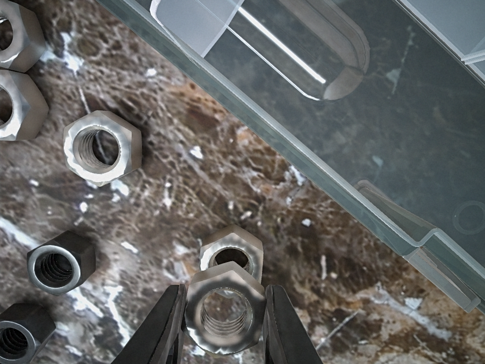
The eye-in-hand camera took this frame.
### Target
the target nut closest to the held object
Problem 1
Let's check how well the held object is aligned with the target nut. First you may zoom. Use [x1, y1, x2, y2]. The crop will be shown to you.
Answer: [170, 174, 360, 364]
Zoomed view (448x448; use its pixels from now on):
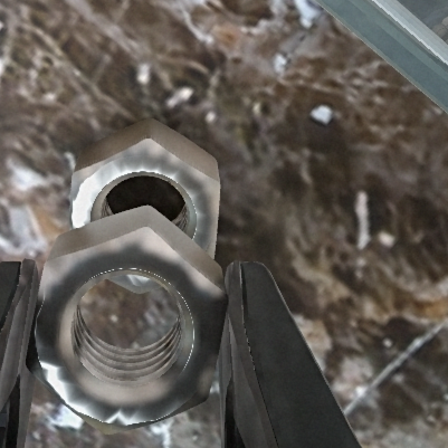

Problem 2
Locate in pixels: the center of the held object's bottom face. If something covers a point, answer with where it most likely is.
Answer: (130, 295)

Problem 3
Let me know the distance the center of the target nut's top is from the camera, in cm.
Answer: 12.0 cm

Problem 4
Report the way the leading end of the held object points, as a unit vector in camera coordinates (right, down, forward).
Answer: [-0.02, -0.02, 1.00]

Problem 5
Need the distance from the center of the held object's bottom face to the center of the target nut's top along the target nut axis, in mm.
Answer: 13.6 mm

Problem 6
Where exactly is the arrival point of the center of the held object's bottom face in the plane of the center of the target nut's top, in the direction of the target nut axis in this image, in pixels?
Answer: (135, 247)

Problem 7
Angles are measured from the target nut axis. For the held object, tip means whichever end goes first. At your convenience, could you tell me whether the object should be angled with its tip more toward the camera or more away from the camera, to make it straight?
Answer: Toward

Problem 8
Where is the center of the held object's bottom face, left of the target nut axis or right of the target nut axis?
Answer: Left

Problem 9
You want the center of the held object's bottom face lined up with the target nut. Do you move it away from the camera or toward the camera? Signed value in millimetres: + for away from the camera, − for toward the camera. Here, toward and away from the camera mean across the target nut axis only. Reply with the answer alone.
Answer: -4.7

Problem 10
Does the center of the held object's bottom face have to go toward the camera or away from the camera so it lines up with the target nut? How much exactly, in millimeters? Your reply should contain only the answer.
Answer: Toward, 4.7 mm
